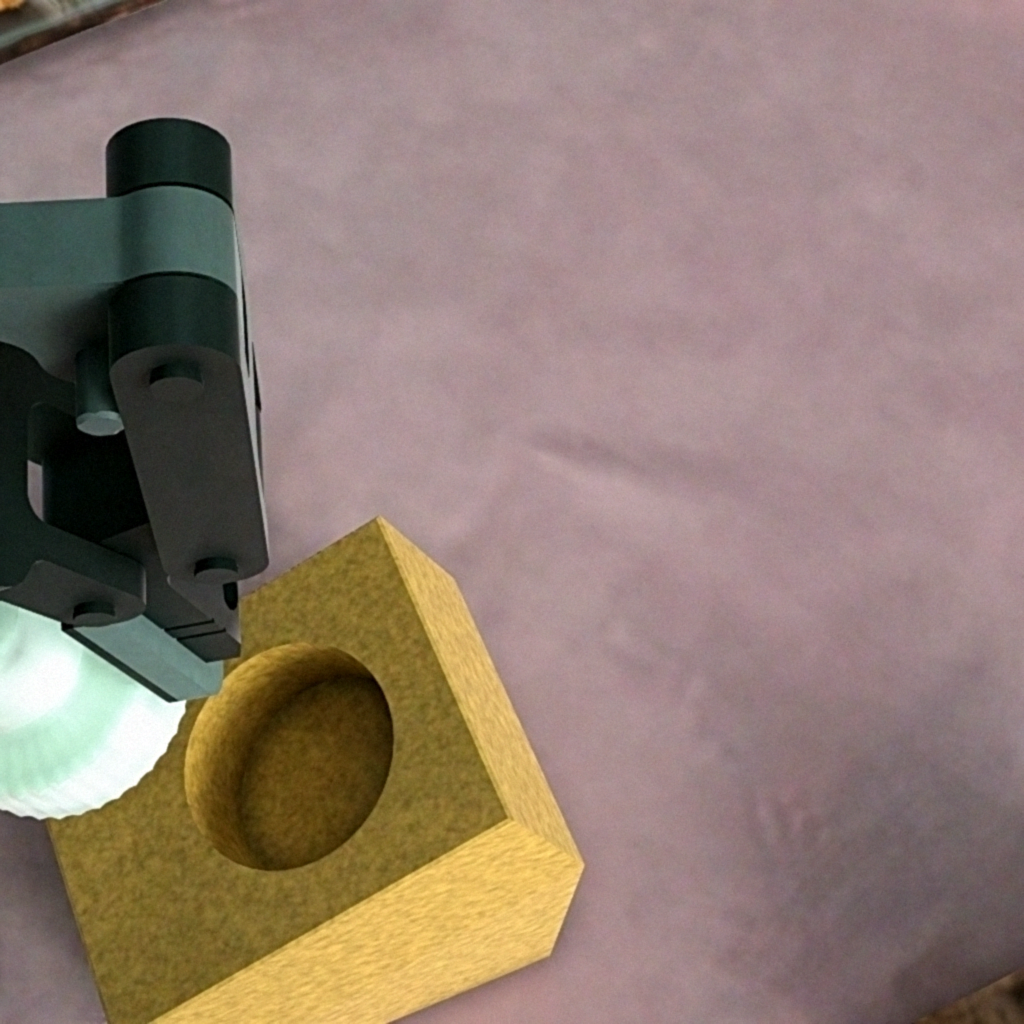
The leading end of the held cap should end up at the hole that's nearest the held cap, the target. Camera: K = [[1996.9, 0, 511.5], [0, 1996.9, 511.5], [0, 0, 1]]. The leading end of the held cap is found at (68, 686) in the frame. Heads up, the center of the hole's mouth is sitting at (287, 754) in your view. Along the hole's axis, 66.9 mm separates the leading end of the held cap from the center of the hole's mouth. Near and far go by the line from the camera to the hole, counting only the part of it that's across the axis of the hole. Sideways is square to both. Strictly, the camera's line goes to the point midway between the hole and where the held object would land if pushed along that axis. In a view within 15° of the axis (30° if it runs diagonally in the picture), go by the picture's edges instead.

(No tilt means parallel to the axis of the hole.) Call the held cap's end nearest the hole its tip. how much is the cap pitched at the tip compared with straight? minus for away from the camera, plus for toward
-6°
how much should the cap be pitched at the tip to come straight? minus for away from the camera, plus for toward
+6°
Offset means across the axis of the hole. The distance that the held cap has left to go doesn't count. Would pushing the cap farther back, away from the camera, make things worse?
No
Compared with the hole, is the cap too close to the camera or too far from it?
Too close
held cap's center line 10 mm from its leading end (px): (35, 667)
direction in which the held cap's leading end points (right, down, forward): [0.27, 0.35, 0.90]
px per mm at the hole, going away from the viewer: 4.8
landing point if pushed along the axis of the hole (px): (283, 797)
